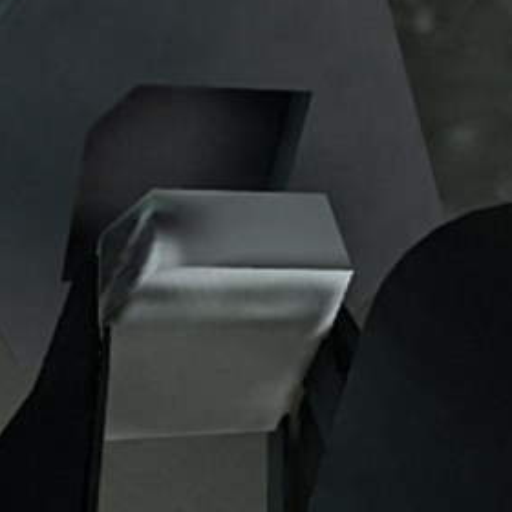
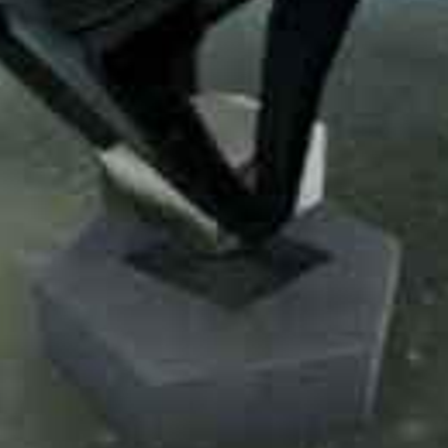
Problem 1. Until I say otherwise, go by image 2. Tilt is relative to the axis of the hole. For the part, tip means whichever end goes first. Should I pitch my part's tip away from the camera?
No.
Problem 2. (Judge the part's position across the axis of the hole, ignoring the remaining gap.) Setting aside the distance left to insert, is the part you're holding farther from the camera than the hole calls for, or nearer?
Nearer
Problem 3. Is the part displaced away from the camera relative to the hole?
No
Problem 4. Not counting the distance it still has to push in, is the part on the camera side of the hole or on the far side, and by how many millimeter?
On the camera side, 6.1 mm.
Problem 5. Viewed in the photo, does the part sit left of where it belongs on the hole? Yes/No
Yes
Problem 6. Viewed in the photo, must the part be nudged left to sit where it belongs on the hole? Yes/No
No
